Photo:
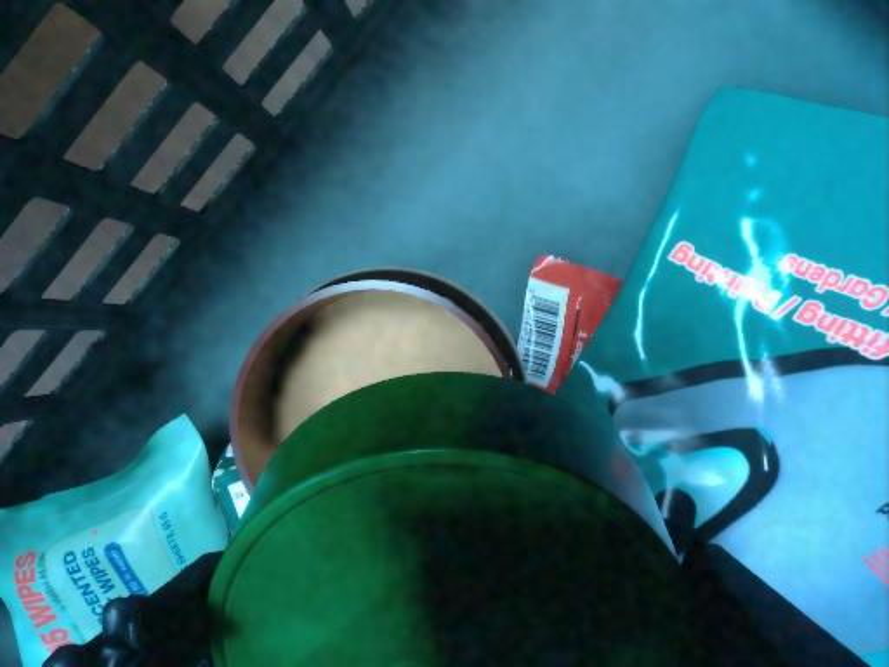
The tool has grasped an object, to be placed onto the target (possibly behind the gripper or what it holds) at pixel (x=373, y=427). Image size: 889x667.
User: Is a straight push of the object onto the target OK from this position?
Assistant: No. Tilt the object's rear end 6 deg left and 17 deg to the near side, pivoting on its leading end. Move the object 21.2 mm left and 10.1 mm to the near side. Then push it straight on.
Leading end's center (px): [452, 558]
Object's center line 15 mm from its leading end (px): [449, 631]
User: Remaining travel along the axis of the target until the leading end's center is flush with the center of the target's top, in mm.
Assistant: Unclear when looking along the axis: roughly 15 to 29 mm. A side view would help.
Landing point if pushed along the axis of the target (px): [456, 509]
